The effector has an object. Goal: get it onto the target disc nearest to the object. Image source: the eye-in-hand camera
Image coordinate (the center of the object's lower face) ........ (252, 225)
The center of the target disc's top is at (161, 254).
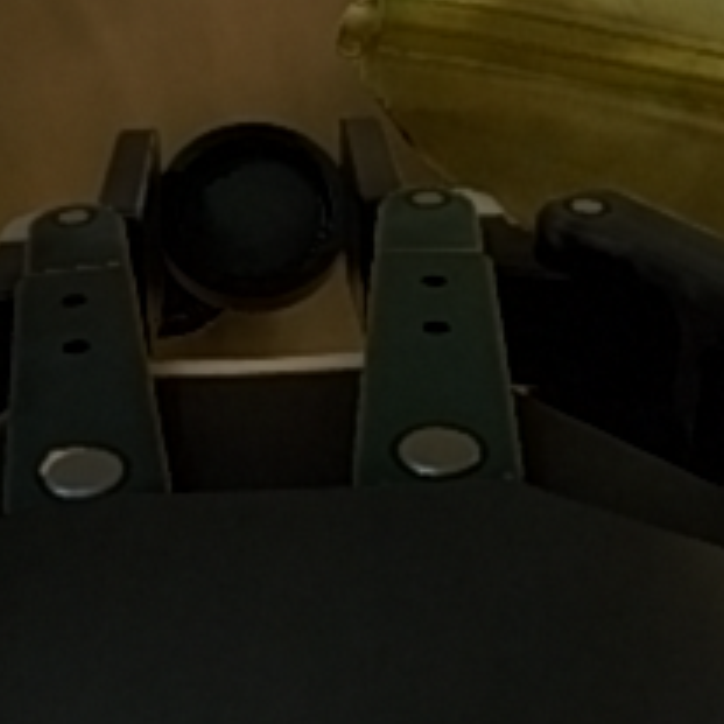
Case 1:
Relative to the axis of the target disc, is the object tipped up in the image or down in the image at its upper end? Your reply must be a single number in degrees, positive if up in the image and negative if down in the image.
19.8
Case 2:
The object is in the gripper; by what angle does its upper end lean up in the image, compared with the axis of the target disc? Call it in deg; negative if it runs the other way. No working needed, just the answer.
19.8
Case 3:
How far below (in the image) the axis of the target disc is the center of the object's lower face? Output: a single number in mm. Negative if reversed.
-3
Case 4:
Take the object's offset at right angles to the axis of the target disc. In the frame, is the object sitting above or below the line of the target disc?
Above
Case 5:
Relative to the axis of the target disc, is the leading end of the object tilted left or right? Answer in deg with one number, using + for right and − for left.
1.0
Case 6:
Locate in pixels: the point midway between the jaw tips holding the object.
(252, 185)
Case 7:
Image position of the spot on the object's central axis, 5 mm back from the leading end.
(252, 211)
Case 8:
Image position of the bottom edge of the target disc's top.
(160, 339)
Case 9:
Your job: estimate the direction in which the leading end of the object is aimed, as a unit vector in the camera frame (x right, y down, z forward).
[-0.02, 0.49, 0.87]
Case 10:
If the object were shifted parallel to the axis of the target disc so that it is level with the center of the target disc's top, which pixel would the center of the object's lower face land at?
(248, 241)
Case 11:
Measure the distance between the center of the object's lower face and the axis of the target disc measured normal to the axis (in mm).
17 mm
